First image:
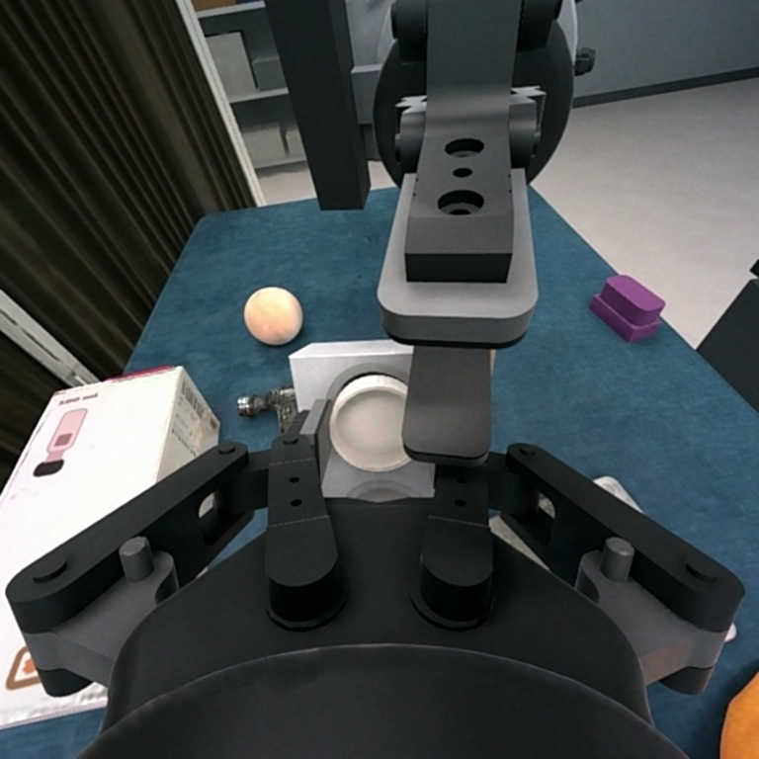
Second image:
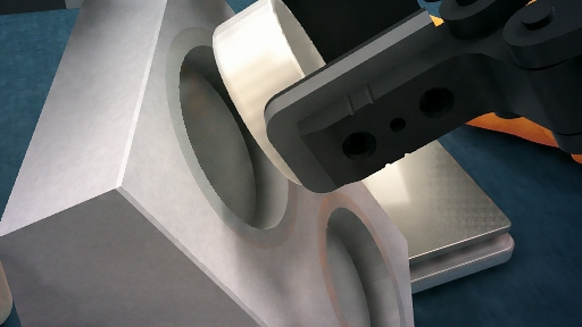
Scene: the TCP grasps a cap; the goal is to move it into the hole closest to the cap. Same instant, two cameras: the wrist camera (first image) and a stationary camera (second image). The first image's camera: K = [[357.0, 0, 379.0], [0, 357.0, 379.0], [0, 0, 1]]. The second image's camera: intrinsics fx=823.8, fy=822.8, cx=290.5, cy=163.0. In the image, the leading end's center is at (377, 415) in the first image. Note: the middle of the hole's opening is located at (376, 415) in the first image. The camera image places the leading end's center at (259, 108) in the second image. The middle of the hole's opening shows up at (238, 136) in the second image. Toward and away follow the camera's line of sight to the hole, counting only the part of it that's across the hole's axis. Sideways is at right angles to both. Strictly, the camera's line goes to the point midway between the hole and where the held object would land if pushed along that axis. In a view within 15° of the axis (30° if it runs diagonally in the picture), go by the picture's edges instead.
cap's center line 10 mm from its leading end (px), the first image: (377, 424)
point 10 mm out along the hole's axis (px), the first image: (371, 424)
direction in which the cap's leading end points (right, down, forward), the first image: [0.01, -0.32, 0.95]
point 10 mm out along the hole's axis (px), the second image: (276, 120)
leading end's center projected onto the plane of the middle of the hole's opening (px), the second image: (231, 120)
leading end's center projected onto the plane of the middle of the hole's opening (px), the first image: (380, 409)

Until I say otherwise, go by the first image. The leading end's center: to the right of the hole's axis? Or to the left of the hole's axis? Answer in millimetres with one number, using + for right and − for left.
+0.4

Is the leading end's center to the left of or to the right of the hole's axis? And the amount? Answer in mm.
0.4 mm right

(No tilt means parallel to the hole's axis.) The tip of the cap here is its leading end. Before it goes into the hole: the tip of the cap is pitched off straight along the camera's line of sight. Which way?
Away from the lens

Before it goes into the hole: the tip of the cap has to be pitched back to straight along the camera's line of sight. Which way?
Toward the lens

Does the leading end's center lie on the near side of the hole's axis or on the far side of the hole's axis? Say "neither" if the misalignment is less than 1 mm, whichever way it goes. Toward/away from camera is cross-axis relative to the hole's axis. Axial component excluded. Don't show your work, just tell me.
near side

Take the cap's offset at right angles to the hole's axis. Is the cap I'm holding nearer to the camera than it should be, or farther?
It's nearer than it should be.

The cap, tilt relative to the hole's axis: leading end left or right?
left

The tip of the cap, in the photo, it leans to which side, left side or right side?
left
